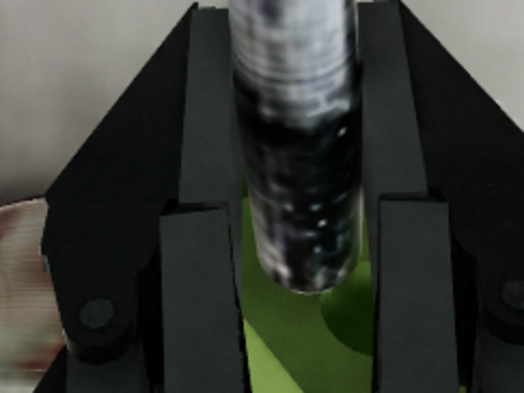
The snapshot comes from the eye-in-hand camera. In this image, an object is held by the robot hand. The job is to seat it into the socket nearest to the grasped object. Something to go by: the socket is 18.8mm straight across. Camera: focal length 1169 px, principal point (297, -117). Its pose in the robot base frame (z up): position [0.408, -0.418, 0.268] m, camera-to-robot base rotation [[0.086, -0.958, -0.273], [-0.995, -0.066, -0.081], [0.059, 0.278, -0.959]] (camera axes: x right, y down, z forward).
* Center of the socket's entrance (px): (376, 307)
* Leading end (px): (310, 260)
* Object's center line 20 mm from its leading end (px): (304, 173)
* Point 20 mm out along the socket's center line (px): (393, 224)
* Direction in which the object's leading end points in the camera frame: [0.05, 0.84, 0.55]
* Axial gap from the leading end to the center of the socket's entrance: 9 mm
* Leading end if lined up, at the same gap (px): (384, 269)
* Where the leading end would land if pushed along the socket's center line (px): (304, 297)
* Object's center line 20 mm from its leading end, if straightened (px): (324, 172)
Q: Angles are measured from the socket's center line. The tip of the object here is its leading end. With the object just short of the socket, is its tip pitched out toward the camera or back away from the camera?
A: Back away from the camera
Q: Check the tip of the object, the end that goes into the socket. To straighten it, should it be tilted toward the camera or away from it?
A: Toward the camera
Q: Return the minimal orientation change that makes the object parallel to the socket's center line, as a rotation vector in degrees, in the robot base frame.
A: [2, 0, -8]
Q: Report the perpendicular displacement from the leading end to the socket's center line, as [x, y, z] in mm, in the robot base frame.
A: [-0.4, -12.0, 1.3]
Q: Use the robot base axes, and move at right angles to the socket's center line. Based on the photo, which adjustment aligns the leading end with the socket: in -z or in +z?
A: +z
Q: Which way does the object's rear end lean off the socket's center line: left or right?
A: Left
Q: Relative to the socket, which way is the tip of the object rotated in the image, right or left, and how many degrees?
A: Right, 8 degrees
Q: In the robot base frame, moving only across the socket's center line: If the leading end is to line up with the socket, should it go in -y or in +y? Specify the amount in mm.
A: 12 mm -y
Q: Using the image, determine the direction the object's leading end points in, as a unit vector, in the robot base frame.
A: [-0.95, -0.15, -0.29]
